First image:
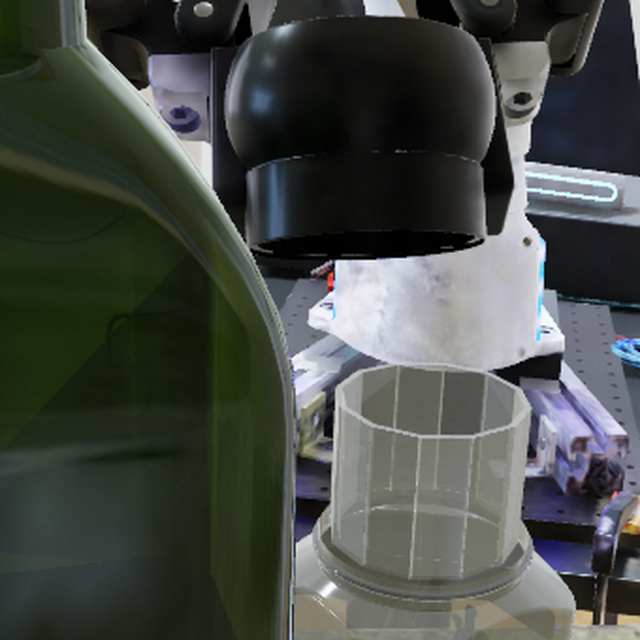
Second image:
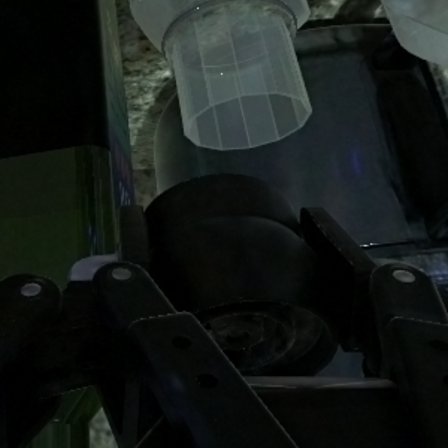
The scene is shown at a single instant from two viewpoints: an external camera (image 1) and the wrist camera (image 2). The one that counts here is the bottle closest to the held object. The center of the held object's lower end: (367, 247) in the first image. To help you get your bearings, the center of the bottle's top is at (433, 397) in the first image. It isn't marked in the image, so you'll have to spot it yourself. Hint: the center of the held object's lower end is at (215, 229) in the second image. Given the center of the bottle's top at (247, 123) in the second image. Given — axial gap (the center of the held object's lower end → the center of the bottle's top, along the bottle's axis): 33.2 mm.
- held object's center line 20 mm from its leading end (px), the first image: (362, 146)
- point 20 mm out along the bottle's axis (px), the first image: (439, 307)
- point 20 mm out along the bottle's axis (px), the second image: (260, 180)
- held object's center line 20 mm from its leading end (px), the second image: (227, 286)
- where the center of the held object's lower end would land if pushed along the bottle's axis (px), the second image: (198, 130)
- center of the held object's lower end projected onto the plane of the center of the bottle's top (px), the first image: (359, 402)
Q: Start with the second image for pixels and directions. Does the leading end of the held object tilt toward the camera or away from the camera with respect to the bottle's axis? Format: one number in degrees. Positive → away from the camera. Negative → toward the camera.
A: 23
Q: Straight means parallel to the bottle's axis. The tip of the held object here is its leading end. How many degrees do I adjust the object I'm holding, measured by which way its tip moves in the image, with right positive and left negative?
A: 3°
